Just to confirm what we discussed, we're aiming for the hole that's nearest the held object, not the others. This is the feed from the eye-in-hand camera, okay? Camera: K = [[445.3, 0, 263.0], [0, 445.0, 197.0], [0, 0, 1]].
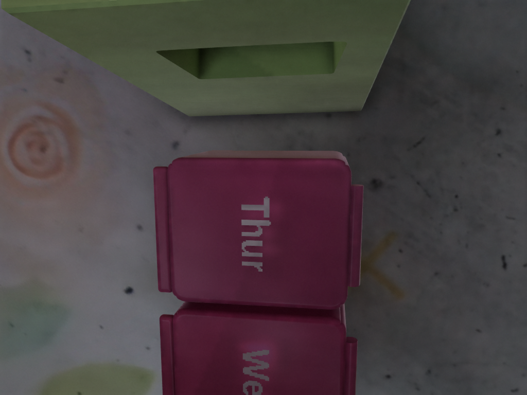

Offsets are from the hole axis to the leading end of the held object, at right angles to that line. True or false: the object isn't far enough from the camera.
True

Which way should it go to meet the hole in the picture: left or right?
Left

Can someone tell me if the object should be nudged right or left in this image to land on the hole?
It should be nudged left.

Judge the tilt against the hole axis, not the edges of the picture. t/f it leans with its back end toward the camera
false

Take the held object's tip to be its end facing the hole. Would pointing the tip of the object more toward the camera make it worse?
Yes

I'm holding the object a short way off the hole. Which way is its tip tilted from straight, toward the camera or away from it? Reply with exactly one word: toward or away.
toward
